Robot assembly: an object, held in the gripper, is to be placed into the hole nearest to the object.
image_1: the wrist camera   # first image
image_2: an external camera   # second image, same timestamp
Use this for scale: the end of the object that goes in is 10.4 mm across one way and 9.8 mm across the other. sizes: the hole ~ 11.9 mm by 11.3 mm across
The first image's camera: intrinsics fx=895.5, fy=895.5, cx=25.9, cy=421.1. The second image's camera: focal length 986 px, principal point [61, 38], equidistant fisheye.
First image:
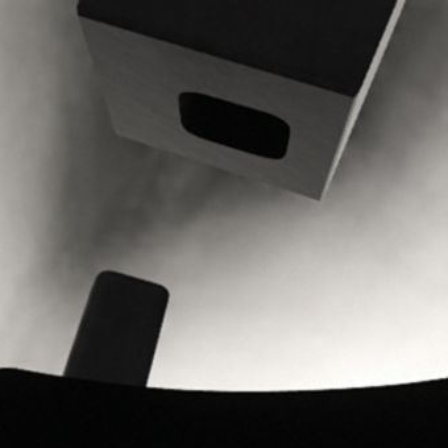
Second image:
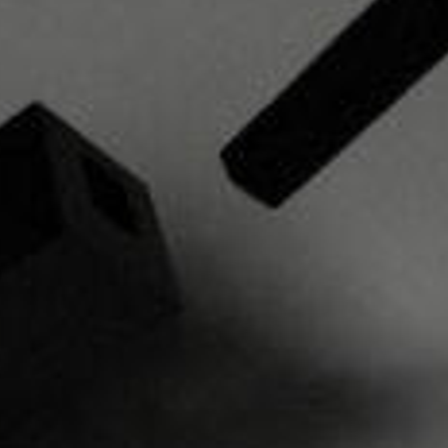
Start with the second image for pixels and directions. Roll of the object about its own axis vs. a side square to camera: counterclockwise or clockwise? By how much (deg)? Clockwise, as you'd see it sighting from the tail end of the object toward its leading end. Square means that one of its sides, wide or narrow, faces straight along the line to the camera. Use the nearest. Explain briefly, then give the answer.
Across its leading end, its midline runs from [221, 166] to [267, 202]
Square to the camera, that would run from [220, 159] to [268, 210]
So it's rolled about 35° counterclockwise
So: 35° counterclockwise
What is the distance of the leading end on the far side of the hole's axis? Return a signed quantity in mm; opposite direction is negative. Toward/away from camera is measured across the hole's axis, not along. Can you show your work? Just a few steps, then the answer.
The second image: leading end at [244, 185], hole at [110, 195]
The first image: leading end at [130, 287], hole at [233, 126]
Let g be the gap along the axis, d the offset away from the second image's camera, and s the offset downward in the second image
s ≈ 9.3 mm
In the second image it looks 16.8 mm out along the axis: 0.94 g + 0.35 d - 0.01 s = 16.8
In the first image it looks -3.7 mm across the axis (right is positive): 0.76 d - 0.65 s = -3.7
Solving: g = 16.8 mm, d = 3.1 mm
So: +3.1
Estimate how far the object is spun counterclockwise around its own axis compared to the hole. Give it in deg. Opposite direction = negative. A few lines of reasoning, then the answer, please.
Across its leading end, its midline runs from [221, 166] to [267, 202]
Matched to the hole, that would run from [223, 171] to [265, 197]
So it's rolled about 13° clockwise
So: -13
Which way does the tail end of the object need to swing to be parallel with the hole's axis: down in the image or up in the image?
down
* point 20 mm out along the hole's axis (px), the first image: [155, 315]
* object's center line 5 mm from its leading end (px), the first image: [117, 330]
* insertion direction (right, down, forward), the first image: [0.38, -0.92, -0.03]
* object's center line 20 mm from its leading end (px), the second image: [346, 88]
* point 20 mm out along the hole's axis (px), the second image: [222, 120]
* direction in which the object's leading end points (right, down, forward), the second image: [-0.66, 0.70, 0.27]
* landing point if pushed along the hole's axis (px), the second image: [151, 244]
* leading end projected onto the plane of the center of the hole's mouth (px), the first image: [189, 143]
